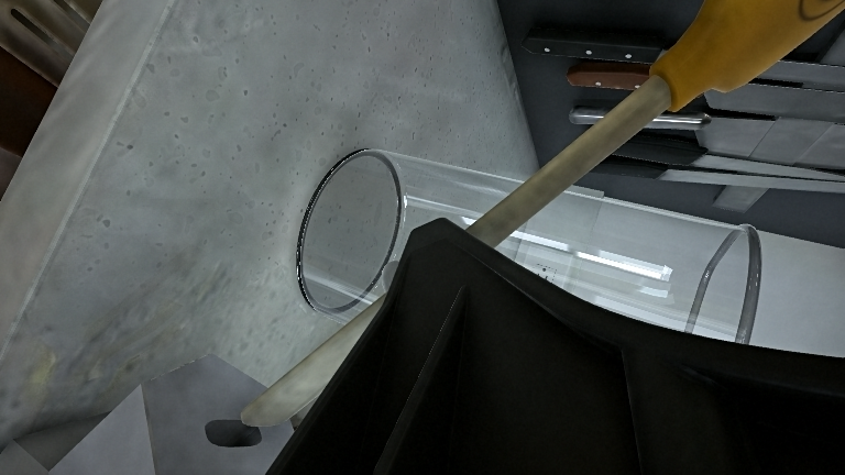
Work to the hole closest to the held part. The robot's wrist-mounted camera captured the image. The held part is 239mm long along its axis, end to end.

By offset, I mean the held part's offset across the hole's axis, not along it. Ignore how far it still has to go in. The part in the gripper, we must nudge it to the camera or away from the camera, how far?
To the camera, 2.5 mm.
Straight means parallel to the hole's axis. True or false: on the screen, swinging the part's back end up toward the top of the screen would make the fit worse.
False
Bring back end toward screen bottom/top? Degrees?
Toward screen top, 2°
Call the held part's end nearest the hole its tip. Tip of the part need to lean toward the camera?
Yes
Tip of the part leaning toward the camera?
No
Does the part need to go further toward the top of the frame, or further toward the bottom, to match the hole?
Further toward the top
